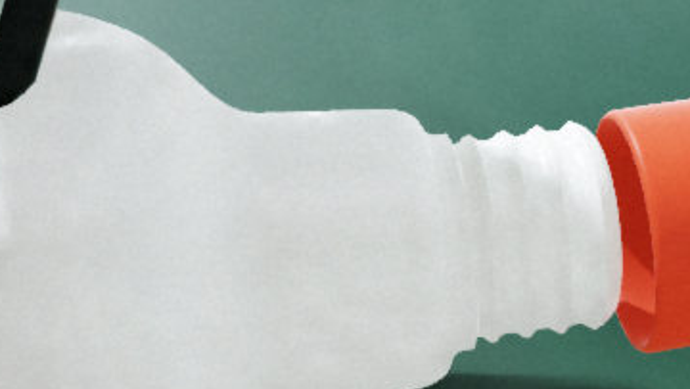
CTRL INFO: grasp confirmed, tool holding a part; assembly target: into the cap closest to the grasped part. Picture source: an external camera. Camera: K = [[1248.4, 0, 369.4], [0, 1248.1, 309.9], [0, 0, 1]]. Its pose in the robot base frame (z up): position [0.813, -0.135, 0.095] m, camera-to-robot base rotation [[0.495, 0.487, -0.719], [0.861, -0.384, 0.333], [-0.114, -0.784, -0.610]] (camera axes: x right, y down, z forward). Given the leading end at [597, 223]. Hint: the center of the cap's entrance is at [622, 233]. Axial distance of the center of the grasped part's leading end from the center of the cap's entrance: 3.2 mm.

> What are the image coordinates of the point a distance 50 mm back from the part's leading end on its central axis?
[171, 278]

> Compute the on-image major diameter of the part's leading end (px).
204 px

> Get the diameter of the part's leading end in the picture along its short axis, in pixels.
46 px

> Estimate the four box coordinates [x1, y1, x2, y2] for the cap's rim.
[594, 121, 655, 344]

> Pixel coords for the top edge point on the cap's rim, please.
[606, 121]

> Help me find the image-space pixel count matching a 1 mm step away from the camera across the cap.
1.9

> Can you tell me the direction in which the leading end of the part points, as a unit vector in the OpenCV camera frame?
[0.99, -0.13, 0.03]

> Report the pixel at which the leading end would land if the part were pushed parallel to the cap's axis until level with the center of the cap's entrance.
[624, 219]

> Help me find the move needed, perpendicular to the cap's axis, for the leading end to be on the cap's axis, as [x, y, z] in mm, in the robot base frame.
[-0.6, 0.3, -2.4]

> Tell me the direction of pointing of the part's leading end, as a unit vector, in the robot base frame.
[0.40, 0.91, -0.03]

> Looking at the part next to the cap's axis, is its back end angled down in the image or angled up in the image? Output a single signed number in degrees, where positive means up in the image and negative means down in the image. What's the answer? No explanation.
1

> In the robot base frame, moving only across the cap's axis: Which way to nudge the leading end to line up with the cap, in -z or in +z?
-z

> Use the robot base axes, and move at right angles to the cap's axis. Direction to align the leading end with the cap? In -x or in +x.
-x

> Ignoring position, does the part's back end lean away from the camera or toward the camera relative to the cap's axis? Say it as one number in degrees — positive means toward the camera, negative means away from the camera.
1
